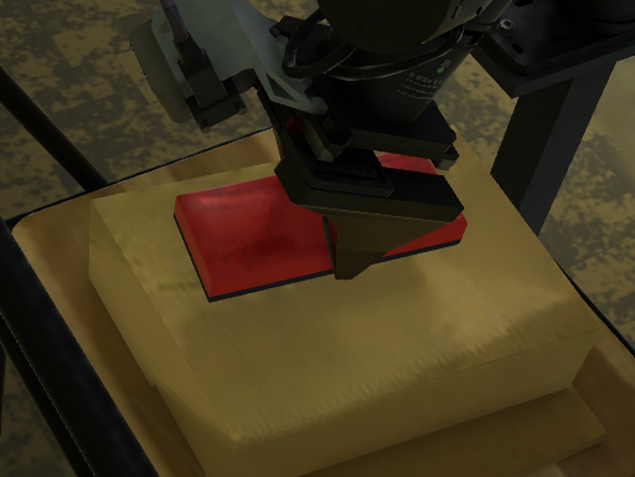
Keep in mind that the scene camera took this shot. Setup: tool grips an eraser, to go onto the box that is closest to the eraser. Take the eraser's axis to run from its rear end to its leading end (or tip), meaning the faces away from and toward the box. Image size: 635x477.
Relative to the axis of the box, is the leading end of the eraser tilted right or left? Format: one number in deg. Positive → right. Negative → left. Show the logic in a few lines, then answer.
Leading end at x=316, y=234
10 mm back along its center line: x=320, y=222
If it were straight, that would be at x=319, y=222
The difference has a component of 0.4 px right
At about 1.91 px/mm, that's 0.4 / 1.91 = 0.2 mm
Its rear end leans asin(0.2 / 10) = 1° that way, so its leading end points left
Answer: -1

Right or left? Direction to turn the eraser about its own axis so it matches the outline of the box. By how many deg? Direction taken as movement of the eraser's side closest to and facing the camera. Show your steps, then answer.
Across its leading end, its midline runs from x=190, y=262 to x=433, y=209
Matched to the box, that would run from x=191, y=265 to x=432, y=207
So it's rolled about 1° left
Answer: Right, 1°

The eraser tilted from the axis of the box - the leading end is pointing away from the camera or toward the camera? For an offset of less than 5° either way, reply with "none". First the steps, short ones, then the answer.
Leading end at x=316, y=234
10 mm back along its center line: x=320, y=222
If it were straight, that would be at x=319, y=222
The difference has a component of 0.0 px toward the camera
At about 1.43 px/mm, that's 0.0 / 1.43 = 0.0 mm
Its rear end leans asin(0.0 / 10) = 0° that way
Answer: none

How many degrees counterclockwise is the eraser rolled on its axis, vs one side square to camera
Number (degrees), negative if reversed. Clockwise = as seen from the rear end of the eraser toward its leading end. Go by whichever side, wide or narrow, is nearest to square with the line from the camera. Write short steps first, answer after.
Across its leading end, its midline runs from x=190, y=262 to x=433, y=209
Square to the camera, that would run from x=188, y=200 to x=445, y=269
So it's rolled about 34° counterclockwise
Answer: +34

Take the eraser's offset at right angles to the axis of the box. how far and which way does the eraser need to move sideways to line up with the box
19.5 mm right

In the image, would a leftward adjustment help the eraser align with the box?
No

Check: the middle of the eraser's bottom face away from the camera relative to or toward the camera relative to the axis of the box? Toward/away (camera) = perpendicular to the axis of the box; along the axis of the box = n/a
Toward

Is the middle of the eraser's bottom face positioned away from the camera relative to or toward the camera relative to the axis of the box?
Toward
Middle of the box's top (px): x=346, y=262
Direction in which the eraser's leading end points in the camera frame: [-0.17, 0.63, 0.76]
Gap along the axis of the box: 26.6 mm
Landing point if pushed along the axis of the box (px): x=309, y=265
